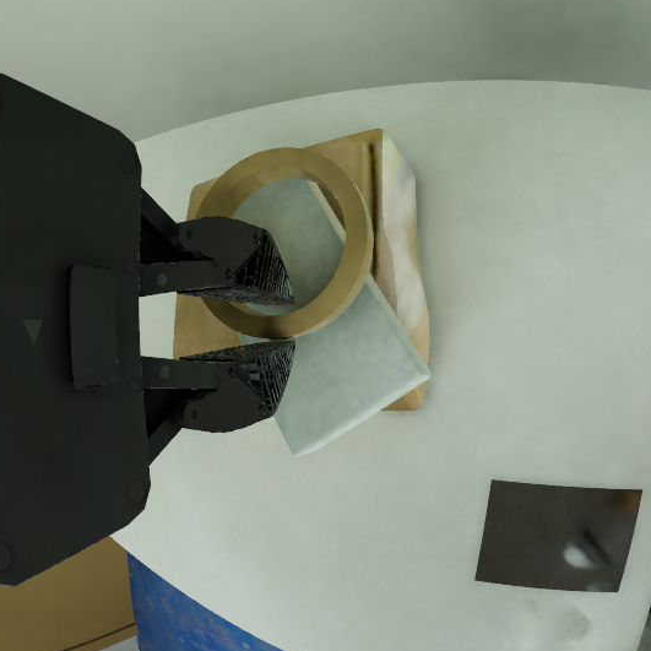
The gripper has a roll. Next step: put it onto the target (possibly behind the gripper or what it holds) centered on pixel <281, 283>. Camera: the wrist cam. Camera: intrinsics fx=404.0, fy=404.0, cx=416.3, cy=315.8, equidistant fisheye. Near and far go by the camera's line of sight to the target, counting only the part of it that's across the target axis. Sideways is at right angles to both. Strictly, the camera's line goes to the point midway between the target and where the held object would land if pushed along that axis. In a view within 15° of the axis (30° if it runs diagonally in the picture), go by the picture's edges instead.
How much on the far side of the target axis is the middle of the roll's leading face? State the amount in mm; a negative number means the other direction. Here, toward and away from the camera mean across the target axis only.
-9.6
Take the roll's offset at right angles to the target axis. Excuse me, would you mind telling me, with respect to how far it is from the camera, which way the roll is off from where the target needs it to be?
Too near the camera
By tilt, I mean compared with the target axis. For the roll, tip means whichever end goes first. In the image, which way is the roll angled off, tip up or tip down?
Tip up
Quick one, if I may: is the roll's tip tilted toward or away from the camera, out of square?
Away
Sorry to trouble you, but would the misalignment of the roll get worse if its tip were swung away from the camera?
Yes
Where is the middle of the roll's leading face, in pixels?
(284, 246)
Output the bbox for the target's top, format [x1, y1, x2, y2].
[197, 143, 421, 457]
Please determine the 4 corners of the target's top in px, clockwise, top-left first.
(197, 225), (285, 143), (421, 374), (292, 457)
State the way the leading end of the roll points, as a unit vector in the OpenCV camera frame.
[0.04, 0.01, 1.00]
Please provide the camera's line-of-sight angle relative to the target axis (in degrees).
39.0 degrees
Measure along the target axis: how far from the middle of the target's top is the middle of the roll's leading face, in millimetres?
23.1 mm
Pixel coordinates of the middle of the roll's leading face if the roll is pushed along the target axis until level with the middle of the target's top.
(307, 258)
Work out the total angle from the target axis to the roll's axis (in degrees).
17.6 degrees
